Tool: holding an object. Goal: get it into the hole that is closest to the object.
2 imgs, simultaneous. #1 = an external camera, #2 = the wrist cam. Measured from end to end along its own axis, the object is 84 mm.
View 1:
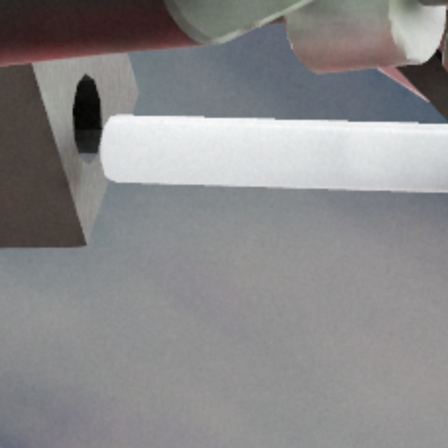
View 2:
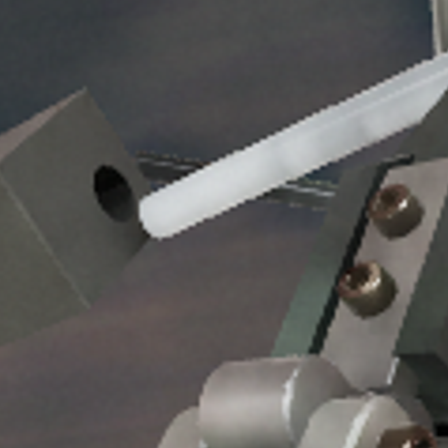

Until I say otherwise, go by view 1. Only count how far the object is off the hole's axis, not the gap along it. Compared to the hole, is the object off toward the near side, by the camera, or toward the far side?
Toward the near side, 4.8 mm.

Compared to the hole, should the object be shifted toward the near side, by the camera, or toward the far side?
Toward the far side, 4.8 mm.

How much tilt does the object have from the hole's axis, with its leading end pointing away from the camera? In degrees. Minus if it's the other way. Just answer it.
-1

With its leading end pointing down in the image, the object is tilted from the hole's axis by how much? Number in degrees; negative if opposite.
-3
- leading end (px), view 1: [108, 148]
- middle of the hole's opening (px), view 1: [87, 119]
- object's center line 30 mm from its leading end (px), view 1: [404, 157]
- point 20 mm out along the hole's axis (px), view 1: [280, 114]
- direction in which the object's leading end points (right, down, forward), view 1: [-0.95, -0.04, 0.30]
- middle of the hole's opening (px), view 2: [114, 193]
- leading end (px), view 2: [150, 219]
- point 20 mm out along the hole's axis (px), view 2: [218, 142]
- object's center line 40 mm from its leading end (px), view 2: [385, 109]
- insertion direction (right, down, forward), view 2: [-0.75, 0.31, 0.58]
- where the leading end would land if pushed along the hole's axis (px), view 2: [132, 227]
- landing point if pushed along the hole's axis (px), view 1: [72, 149]

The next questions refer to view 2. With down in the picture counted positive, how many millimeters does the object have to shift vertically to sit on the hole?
-5.7 mm

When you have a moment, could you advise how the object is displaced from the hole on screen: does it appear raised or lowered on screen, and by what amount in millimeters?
Lowered, 5.7 mm
